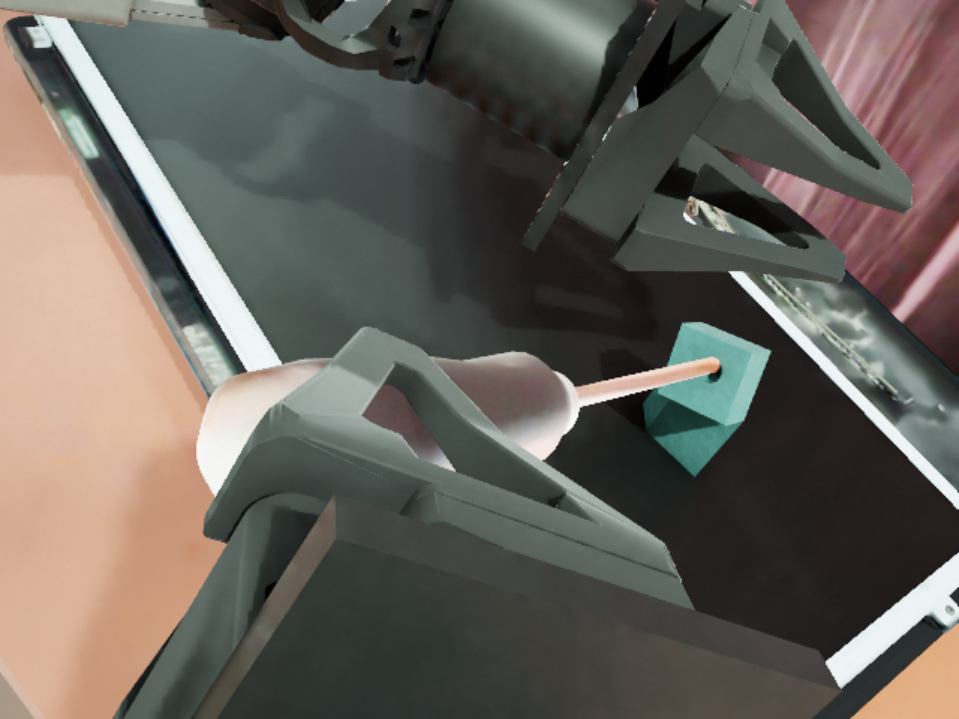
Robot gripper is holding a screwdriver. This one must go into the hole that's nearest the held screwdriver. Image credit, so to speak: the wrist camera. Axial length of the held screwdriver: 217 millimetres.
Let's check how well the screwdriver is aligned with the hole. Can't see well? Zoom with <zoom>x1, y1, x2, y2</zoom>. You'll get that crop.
<zoom>640, 310, 790, 460</zoom>
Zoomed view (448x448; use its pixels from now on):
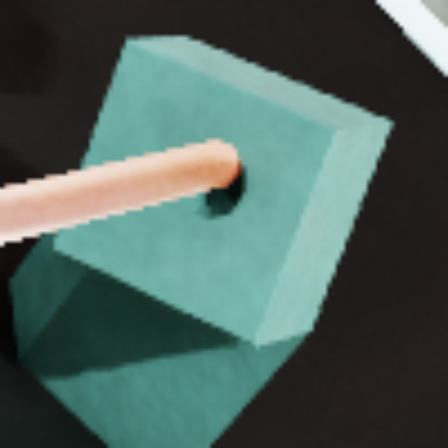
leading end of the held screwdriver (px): (217, 163)
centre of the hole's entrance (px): (210, 180)
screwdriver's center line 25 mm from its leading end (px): (129, 178)
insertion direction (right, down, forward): [0.62, -0.06, 0.78]
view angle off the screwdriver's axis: 24 degrees
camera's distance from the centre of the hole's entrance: 34.5 cm
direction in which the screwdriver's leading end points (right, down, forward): [0.61, -0.06, 0.79]
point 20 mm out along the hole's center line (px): (140, 191)
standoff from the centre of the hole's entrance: 4.9 mm
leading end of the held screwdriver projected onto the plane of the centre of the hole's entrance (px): (233, 161)
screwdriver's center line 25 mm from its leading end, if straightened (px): (126, 177)
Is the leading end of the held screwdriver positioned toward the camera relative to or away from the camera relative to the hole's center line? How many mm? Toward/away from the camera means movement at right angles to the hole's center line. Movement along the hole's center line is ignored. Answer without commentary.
3.4 mm toward
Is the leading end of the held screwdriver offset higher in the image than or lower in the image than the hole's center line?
higher
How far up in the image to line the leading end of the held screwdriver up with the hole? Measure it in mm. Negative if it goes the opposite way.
-1.9
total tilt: 1 degree
